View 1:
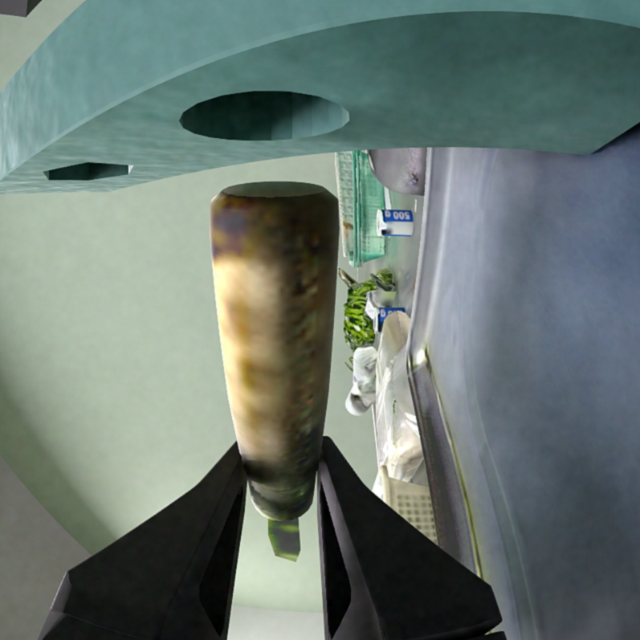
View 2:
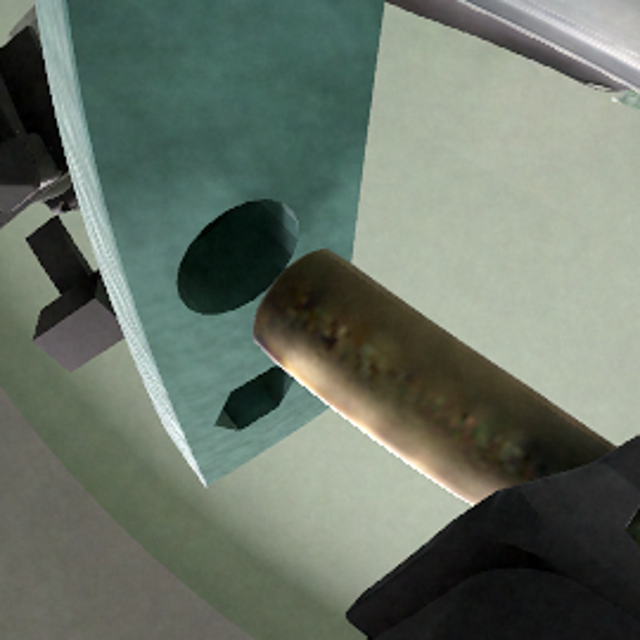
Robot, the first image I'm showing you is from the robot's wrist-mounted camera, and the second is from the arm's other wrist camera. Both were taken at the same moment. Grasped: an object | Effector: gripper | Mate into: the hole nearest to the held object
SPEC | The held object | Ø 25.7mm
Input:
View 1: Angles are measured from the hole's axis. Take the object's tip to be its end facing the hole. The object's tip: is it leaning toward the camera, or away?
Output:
toward

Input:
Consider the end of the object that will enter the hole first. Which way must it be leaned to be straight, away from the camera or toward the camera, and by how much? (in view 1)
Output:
Away from the camera, 15°

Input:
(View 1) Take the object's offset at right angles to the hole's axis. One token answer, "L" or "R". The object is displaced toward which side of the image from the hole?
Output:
R

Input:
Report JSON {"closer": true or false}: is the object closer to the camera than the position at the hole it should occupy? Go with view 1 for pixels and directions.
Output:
{"closer": false}
